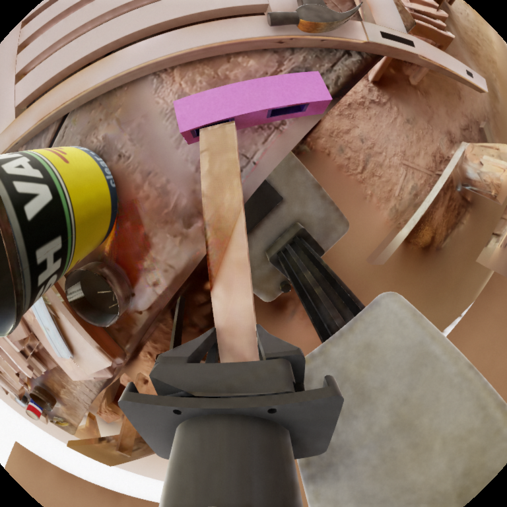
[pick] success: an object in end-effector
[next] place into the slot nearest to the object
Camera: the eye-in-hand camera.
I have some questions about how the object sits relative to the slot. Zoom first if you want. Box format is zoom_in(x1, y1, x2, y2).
zoom_in(170, 70, 340, 240)
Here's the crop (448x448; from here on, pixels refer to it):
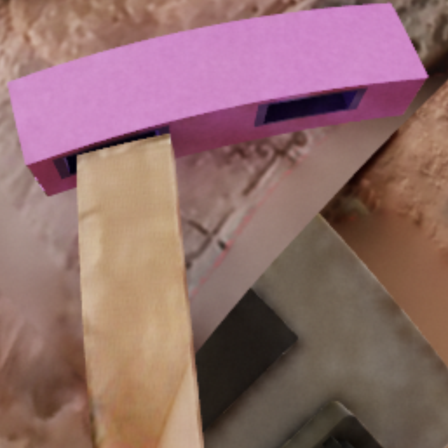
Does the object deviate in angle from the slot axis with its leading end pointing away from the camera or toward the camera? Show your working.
If it were straight, the object would be seen about 62° from end-on
It's seen about 55° from end-on
Its tail end leans 62 - 55 = 7° toward the camera, so its leading end points away from the camera
So: away
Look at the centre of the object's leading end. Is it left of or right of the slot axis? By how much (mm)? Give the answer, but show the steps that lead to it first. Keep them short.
Leading end at (125, 151), slot at (113, 152)
Gap along the axis ≈ 3.2 mm
Pushed straight in, it lands at (123, 144)
Its miss has a component of 12.4 px right
Scale that way ≈ 2.8 px/mm
Offset = 12.4 / 2.8 = 4.4 mm
So: right, 4.4 mm
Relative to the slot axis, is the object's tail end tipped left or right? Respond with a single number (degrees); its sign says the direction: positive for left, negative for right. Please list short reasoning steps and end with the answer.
Leading end at (125, 151)
50 mm back along its center line: (135, 274)
If it were straight, that would be at (162, 275)
The difference has a component of 25.8 px left
At about 3.04 px/mm, that's 25.8 / 3.04 = 8.5 mm
Its tail end leans asin(8.5 / 50) = 10° that way, so its leading end points right
So: 10
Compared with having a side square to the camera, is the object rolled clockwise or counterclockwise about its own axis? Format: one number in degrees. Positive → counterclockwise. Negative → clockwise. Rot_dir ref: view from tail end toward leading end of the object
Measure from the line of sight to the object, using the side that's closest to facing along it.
12
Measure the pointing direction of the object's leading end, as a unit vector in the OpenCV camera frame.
[-0.11, -0.99, 0.05]
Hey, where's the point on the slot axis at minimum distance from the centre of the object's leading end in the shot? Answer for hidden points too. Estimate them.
(115, 159)
